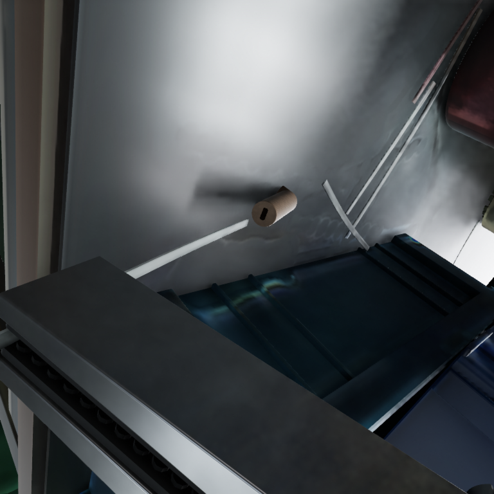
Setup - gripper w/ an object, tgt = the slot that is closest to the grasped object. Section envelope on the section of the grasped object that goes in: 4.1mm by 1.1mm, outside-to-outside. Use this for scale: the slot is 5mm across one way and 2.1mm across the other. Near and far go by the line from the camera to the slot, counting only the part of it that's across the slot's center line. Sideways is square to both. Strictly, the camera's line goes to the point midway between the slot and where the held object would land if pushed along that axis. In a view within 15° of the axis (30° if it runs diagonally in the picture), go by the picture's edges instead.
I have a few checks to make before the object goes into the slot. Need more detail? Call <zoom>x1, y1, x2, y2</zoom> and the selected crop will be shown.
<zoom>190, 170, 290, 270</zoom>
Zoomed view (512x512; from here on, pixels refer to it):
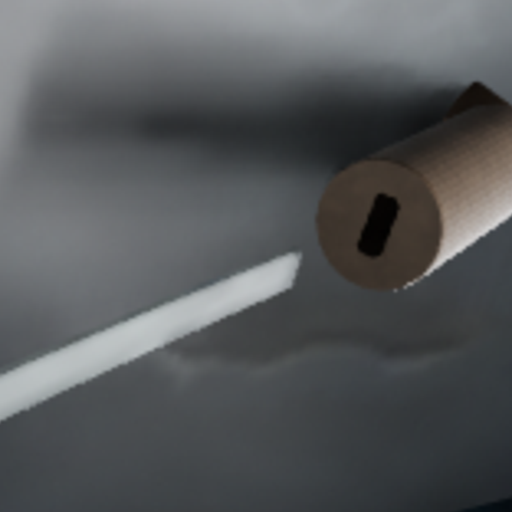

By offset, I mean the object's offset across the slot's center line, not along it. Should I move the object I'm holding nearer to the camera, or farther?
I should move it nearer.

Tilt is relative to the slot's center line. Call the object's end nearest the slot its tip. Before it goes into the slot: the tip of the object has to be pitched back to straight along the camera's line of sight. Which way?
Away from the lens

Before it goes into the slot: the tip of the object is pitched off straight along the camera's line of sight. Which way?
Toward the lens
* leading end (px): (290, 267)
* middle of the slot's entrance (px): (378, 225)
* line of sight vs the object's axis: 27°
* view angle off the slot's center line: 20°
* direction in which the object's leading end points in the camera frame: [0.40, -0.25, 0.88]
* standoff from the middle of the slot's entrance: 1.2 mm
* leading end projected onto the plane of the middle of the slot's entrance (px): (296, 264)
